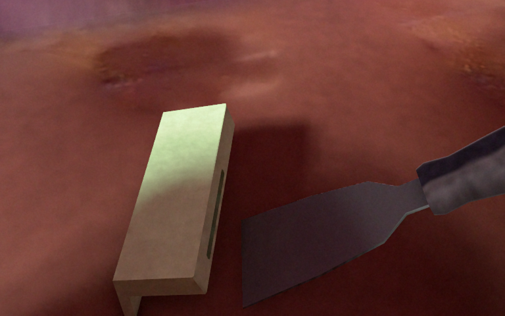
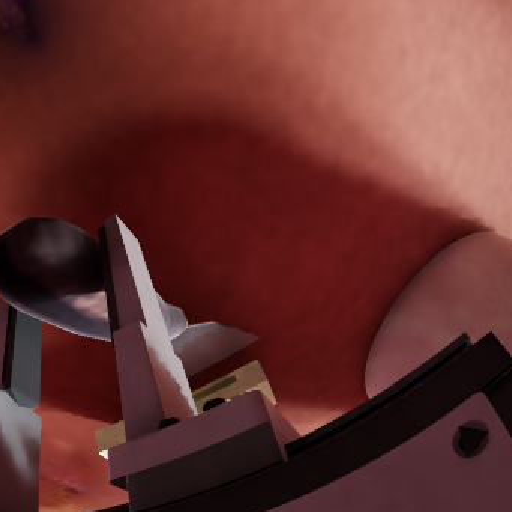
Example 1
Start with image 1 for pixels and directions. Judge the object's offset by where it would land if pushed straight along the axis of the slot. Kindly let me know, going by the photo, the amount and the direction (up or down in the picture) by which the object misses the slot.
Down, 25.2 mm
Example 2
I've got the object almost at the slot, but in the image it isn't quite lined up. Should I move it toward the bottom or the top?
top
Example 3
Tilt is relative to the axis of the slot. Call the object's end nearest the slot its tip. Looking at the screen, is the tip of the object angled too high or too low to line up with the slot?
Too low
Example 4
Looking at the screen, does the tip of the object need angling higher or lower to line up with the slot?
Higher
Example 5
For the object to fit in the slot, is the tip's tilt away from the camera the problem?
Yes
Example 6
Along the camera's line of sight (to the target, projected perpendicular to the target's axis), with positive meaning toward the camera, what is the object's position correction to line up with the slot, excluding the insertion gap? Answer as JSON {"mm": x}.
{"mm": -5.4}
